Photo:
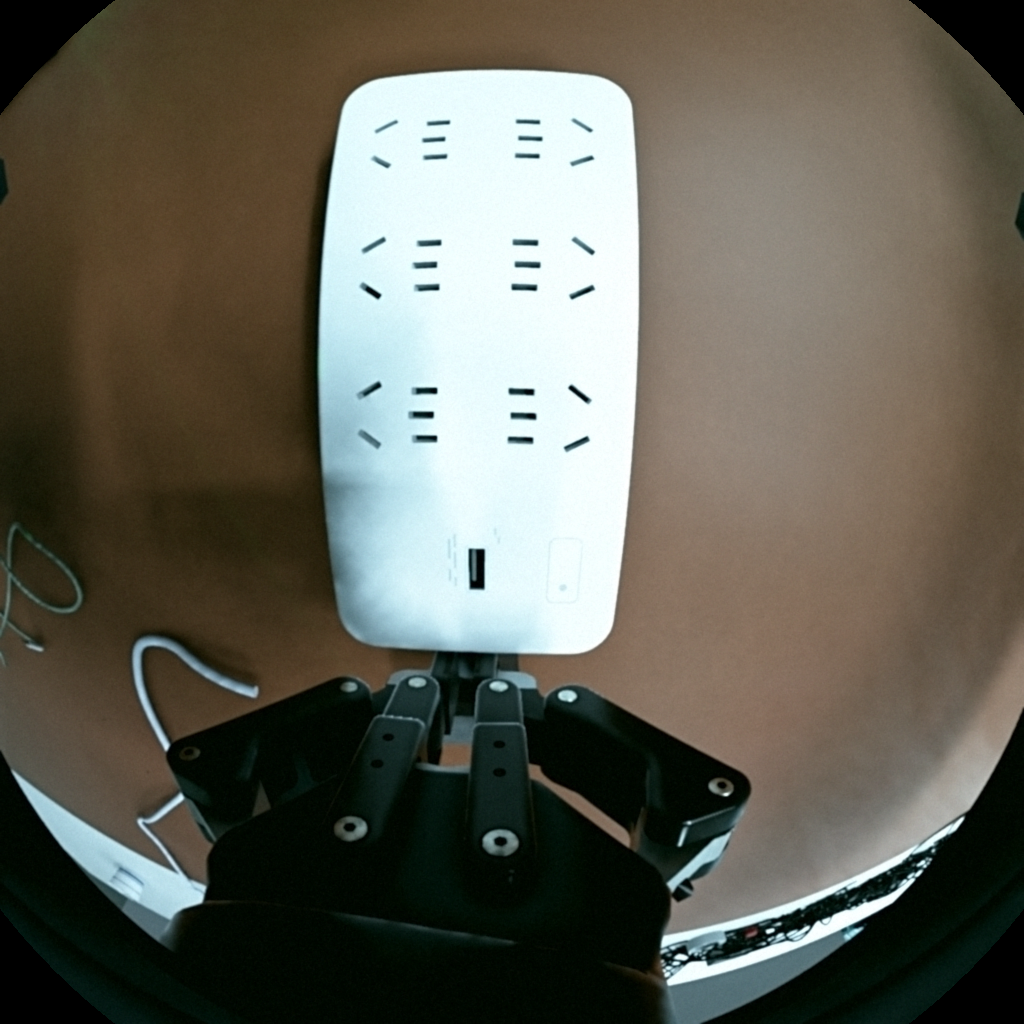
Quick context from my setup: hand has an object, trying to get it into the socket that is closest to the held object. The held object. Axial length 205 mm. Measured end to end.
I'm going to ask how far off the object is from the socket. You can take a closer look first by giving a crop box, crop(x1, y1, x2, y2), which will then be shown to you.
crop(410, 580, 550, 720)
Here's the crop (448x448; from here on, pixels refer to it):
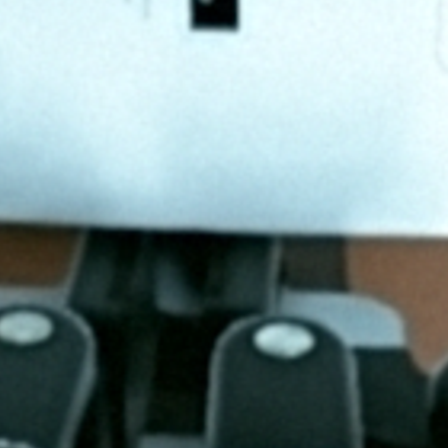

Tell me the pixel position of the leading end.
[190, 295]

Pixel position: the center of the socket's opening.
[195, 357]

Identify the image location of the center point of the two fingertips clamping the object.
[194, 236]

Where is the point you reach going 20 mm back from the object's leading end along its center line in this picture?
[187, 147]

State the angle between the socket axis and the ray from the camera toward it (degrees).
47

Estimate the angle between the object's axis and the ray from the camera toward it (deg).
53

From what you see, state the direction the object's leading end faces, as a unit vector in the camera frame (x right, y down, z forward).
[-0.03, 0.96, 0.28]

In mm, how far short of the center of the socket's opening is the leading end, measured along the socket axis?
9.9 mm

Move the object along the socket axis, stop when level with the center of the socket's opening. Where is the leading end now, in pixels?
[193, 357]

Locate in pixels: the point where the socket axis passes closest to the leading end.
[192, 296]

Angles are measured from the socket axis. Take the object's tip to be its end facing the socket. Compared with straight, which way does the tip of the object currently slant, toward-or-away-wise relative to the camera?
Toward the camera

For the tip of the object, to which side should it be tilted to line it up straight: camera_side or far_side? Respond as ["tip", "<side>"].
["tip", "far_side"]
